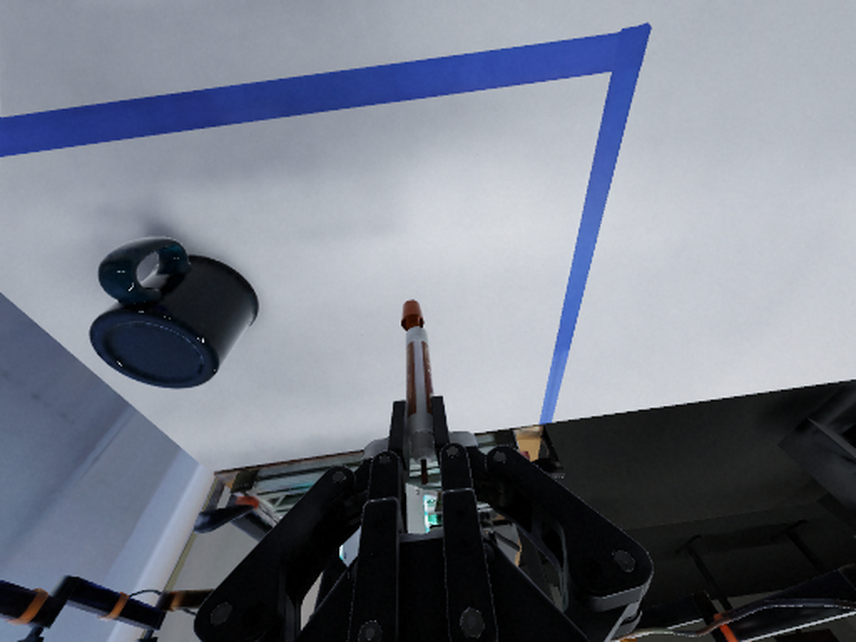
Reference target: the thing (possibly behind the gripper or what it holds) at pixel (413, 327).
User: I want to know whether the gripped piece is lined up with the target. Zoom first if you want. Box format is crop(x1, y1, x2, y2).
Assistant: crop(320, 270, 490, 440)
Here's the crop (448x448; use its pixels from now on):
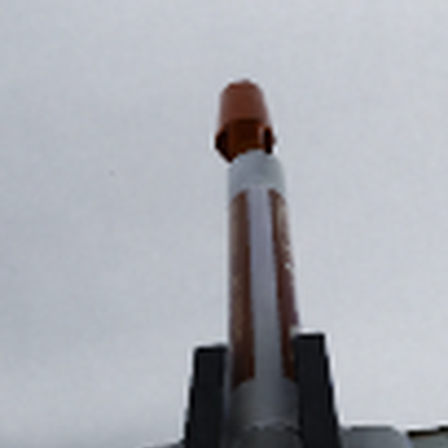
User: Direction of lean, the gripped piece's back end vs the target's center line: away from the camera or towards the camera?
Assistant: towards
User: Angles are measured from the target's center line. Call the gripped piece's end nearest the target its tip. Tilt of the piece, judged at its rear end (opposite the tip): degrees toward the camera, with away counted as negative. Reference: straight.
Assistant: 4.1°
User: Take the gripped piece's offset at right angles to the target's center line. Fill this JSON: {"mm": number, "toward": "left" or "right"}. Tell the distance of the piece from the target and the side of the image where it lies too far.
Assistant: {"mm": 2.4, "toward": "right"}
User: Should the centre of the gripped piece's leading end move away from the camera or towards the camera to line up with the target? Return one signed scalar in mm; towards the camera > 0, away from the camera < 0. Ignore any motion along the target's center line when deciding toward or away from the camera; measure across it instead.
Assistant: 5.5
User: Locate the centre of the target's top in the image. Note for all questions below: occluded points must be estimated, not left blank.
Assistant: (246, 153)
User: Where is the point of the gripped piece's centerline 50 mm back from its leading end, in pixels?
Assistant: (262, 296)
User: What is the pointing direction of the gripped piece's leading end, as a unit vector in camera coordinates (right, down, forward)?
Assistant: [-0.06, -0.55, 0.83]
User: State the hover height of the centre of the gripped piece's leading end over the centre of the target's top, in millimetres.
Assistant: 3.3 mm
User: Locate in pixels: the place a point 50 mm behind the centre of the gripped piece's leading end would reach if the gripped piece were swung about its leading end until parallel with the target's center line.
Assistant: (267, 306)
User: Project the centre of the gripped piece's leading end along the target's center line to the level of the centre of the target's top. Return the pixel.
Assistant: (255, 167)
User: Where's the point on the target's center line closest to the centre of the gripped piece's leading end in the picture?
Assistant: (246, 160)
